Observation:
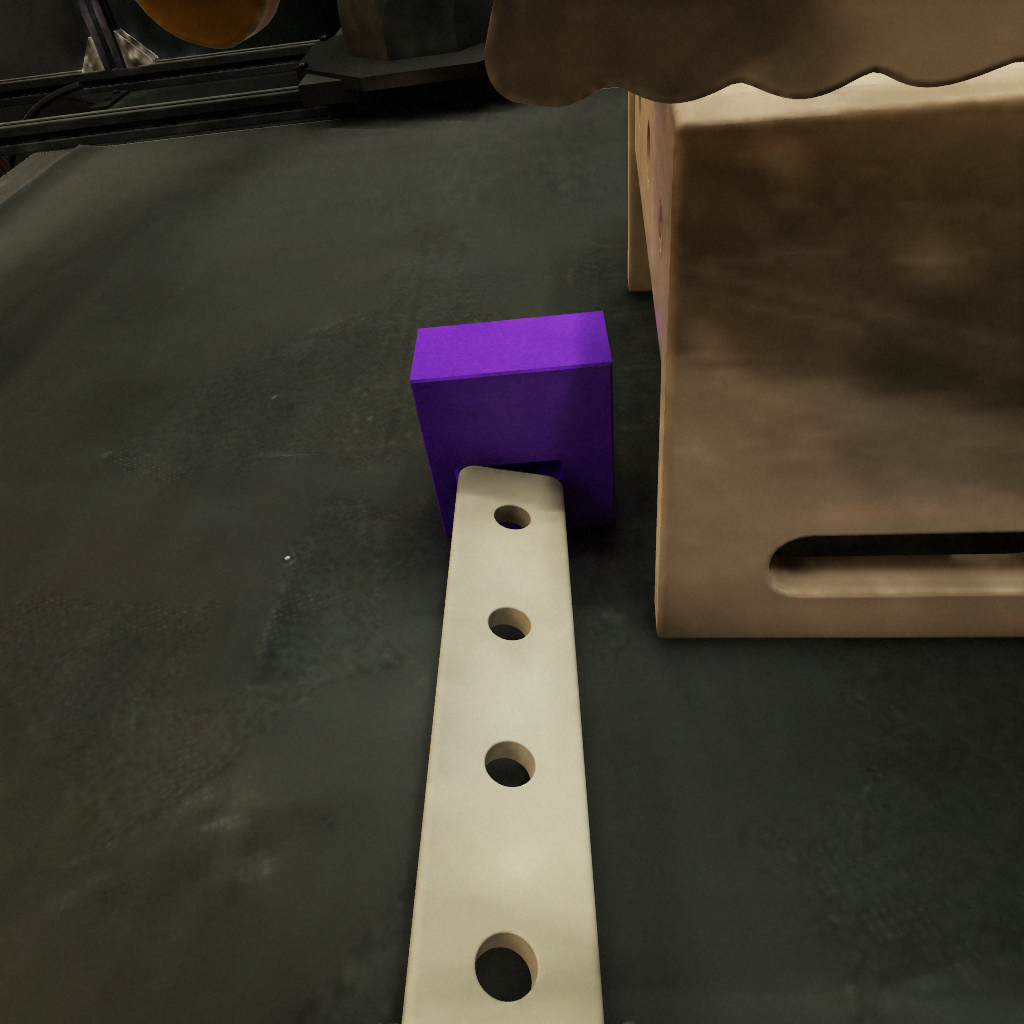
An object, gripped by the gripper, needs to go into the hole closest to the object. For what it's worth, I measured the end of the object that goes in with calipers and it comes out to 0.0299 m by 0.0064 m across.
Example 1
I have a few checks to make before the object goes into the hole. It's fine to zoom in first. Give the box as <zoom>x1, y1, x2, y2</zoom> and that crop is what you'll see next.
<zoom>290, 390, 730, 830</zoom>
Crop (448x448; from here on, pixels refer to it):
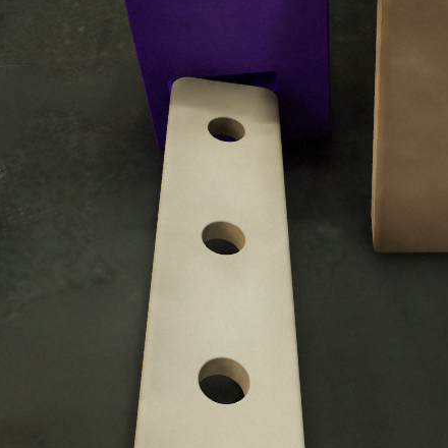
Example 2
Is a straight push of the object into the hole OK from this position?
Not yet. Tilt the object's tail end 3° away from the viewer, pivoting on its leading end. Turn it 15° anticlockwise, as seen from its tail end. Then guide it straight in.
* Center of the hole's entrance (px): (223, 85)
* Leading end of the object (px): (223, 88)
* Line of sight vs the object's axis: 37°
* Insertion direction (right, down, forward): [0.00, -0.68, 0.74]
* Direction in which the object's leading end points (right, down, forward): [0.01, -0.64, 0.77]
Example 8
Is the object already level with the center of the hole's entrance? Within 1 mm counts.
Yes
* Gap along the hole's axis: 1.0 mm
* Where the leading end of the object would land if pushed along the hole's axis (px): (223, 86)
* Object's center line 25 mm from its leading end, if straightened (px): (223, 150)
